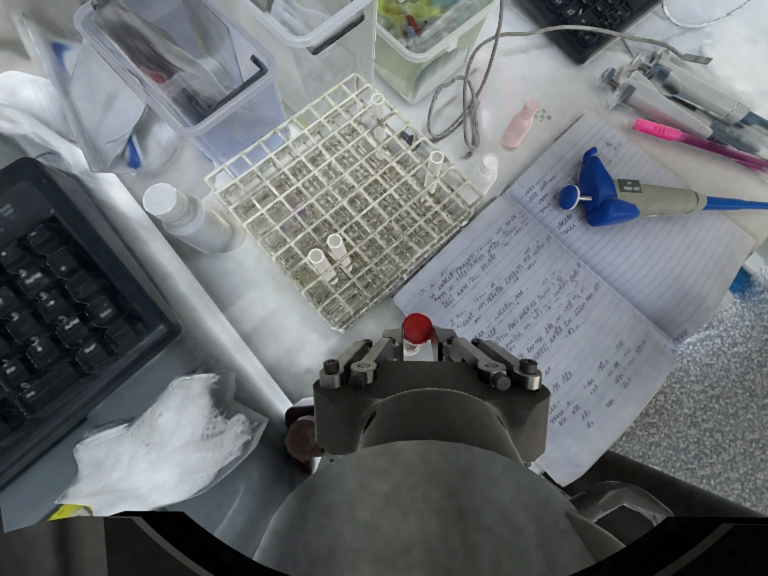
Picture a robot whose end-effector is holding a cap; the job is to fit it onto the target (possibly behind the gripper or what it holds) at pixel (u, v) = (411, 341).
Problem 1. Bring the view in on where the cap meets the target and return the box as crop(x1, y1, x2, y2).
crop(360, 270, 460, 370)
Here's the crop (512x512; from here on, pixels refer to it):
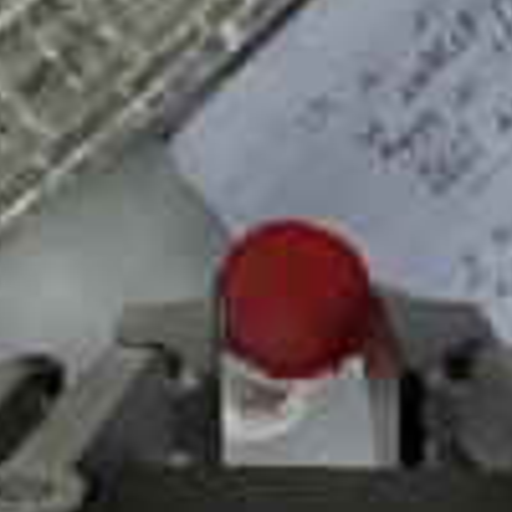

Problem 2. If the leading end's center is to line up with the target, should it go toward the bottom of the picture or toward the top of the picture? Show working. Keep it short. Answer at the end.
Leading end at x=289, y=310, target at x=263, y=365
Gap along the axis ≈ 19.9 mm
Pushed straight on, it lands at x=274, y=318
Its miss has a component of 46.7 px toward the top of the picture
Scale that way ≈ 6.35 px/mm
Offset = 46.7 / 6.35 = 7.4 mm
Answer: Down

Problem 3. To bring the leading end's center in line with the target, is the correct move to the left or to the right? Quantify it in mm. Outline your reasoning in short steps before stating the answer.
Leading end at x=289, y=310, target at x=263, y=365
Gap along the axis ≈ 19.9 mm
Pushed straight on, it lands at x=274, y=318
Its miss has a component of 11.2 px to the right
Scale that way ≈ 6.26 px/mm
Offset = 11.2 / 6.26 = 1.8 mm
Answer: Left, 1.8 mm
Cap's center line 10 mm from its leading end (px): x=291, y=300
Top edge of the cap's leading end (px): x=288, y=233
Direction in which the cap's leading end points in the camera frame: [0.08, 0.26, 0.96]
